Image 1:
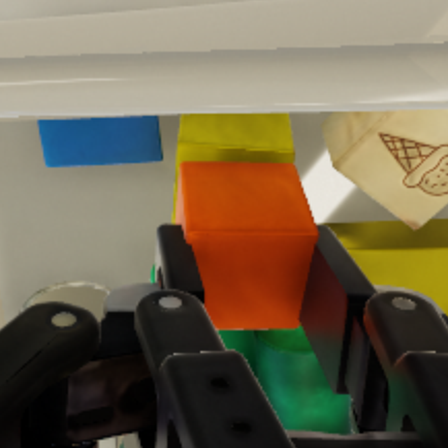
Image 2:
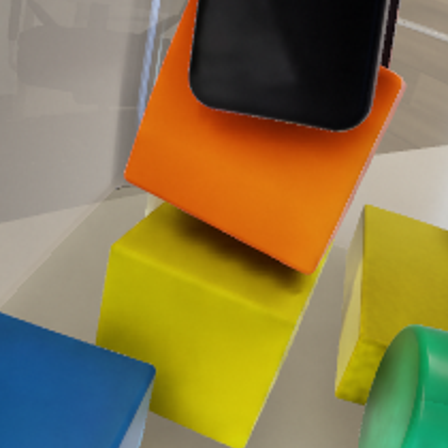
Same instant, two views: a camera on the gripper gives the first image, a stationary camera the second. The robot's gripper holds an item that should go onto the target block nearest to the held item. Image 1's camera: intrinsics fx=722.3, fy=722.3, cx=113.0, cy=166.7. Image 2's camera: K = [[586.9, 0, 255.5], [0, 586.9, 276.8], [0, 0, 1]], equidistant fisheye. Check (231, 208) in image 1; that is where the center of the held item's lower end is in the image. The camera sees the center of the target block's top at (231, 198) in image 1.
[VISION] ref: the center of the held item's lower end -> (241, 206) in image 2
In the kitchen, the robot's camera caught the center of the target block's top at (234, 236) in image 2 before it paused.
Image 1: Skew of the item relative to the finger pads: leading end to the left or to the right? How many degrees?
Left, 1 degree

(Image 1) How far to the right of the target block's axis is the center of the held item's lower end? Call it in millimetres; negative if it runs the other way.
-0.1

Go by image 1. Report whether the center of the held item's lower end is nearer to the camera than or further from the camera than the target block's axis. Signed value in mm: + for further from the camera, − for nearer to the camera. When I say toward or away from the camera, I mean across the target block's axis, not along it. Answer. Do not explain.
0.0

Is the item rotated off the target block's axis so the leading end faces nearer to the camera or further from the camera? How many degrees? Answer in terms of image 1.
Nearer, 8 degrees

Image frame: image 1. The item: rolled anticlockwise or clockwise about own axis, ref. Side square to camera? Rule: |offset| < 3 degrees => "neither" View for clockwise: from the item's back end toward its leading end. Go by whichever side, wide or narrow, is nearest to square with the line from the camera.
Clockwise
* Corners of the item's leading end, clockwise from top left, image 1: (179, 159), (295, 160), (278, 253), (171, 253)
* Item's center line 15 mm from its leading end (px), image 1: (240, 246)
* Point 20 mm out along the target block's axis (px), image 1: (231, 238)
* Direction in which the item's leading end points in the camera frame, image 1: [-0.02, -0.56, 0.83]
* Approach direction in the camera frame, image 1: [0.14, -0.44, 0.89]
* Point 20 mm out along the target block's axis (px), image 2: (264, 121)
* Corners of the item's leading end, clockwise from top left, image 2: (119, 180), (193, 154), (339, 229), (310, 280)
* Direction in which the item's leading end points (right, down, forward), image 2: [-0.40, 0.83, 0.40]
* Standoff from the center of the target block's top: 5.5 mm
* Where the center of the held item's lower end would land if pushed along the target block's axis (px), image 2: (234, 236)
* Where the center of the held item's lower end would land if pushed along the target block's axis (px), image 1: (231, 198)
